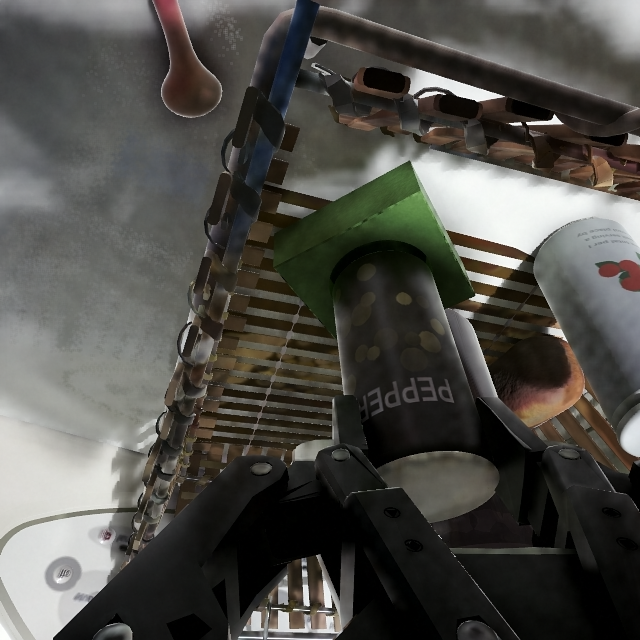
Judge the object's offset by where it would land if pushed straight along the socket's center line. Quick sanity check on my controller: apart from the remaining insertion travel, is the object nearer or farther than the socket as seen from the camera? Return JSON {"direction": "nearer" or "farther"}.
{"direction": "farther"}
